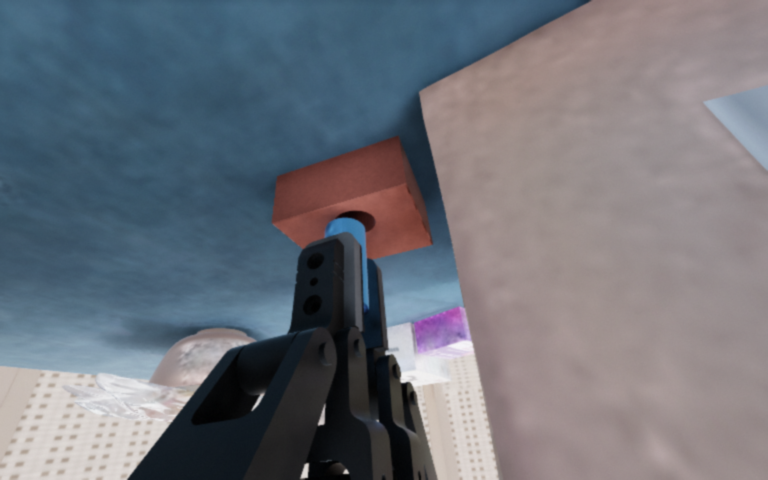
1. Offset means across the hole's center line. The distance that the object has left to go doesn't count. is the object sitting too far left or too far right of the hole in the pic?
too far left

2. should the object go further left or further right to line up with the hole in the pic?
further right

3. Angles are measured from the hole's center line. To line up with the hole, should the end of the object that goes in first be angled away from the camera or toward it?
toward

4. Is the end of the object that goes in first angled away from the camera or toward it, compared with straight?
away
